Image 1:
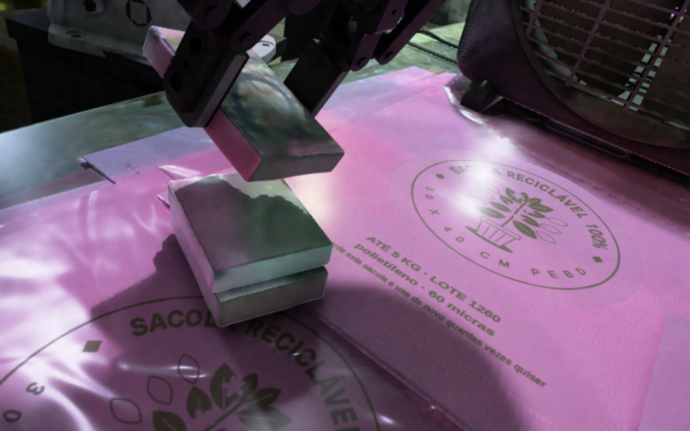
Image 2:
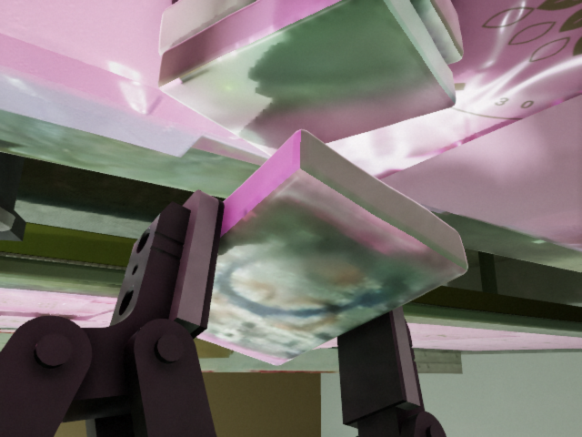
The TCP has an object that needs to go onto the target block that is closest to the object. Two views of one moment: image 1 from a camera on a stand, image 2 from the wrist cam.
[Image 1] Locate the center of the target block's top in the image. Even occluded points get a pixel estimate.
[248, 210]
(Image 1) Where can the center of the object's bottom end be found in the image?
[240, 116]
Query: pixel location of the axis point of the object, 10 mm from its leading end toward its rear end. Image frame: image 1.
[250, 98]
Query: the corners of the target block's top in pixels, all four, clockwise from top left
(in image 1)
[166, 179], [274, 165], [336, 243], [213, 272]
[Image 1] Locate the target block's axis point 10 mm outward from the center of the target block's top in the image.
[250, 194]
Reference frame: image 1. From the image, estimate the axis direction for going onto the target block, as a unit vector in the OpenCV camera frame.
[-0.19, 0.79, 0.58]
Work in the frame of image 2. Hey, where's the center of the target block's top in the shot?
[309, 99]
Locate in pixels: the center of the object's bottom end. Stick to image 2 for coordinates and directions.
[287, 255]
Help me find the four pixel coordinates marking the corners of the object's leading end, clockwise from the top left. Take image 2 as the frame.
[141, 277], [299, 121], [462, 229], [280, 331]
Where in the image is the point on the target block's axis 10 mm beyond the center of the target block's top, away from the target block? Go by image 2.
[309, 128]
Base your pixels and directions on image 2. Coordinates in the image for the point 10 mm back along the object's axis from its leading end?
[286, 284]
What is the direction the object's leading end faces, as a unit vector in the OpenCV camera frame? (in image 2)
[0.04, -0.76, 0.64]
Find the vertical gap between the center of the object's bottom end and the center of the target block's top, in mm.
47 mm
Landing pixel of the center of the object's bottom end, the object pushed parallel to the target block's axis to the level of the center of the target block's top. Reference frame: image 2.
[290, 113]
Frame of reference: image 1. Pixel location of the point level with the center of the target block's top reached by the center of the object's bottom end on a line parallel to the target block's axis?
[234, 200]
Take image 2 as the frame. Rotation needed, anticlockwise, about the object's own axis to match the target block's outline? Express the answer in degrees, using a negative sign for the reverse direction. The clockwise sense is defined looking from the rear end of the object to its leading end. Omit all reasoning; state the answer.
-17
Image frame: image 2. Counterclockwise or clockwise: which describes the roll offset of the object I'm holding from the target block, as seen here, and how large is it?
Counterclockwise, 17°.
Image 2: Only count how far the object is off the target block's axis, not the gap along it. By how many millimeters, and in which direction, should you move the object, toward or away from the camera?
9 mm toward the camera
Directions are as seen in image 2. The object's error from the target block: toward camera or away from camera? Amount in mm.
Away from camera, 9 mm.
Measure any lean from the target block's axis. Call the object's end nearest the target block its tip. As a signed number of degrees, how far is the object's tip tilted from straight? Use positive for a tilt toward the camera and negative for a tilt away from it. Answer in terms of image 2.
-22°
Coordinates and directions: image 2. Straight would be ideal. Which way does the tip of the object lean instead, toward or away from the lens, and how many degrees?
Away from the lens, 22°
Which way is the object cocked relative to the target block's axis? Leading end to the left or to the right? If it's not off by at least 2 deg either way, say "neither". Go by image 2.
neither
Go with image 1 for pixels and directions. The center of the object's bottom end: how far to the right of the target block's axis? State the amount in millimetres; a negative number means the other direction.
-7
